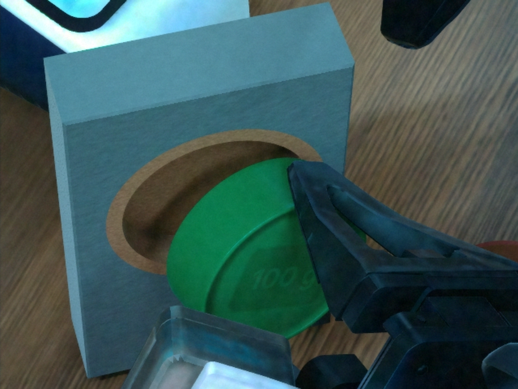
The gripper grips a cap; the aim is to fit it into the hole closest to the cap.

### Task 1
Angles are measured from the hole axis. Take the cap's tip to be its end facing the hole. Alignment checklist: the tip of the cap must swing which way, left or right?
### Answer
right
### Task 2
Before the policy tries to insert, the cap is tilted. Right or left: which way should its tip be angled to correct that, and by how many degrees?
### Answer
Right, 16 degrees
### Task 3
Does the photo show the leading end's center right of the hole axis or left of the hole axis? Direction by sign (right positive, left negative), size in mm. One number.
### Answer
7.4
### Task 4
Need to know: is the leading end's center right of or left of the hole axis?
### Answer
Right
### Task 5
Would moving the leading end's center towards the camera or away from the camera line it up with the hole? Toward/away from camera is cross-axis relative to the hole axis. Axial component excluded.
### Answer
Towards
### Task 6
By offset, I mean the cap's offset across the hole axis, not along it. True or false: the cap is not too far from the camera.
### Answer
False
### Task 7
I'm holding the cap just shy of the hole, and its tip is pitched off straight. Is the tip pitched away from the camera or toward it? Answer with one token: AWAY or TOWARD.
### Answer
AWAY
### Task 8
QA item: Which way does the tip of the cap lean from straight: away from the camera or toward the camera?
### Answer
The tip leans 4° away from the camera.
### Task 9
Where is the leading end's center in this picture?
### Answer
(250, 234)
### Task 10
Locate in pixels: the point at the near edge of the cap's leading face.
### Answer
(228, 176)
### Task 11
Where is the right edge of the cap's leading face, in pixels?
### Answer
(329, 185)
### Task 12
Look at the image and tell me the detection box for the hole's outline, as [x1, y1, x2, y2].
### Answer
[122, 140, 310, 265]
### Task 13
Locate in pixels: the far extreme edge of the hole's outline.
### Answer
(235, 257)
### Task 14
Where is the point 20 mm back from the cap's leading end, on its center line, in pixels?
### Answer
(280, 270)
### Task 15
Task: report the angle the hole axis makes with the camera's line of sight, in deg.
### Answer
54 degrees
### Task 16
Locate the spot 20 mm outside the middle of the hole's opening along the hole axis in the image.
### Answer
(232, 250)
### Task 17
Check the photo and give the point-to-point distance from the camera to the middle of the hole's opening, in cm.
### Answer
62.8 cm
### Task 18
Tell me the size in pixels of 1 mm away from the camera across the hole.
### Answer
1.7
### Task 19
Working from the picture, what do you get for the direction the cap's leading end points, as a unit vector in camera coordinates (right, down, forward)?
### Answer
[-0.51, -0.60, 0.61]
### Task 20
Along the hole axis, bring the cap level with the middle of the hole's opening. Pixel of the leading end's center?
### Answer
(241, 208)
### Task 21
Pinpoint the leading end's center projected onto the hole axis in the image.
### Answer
(226, 231)
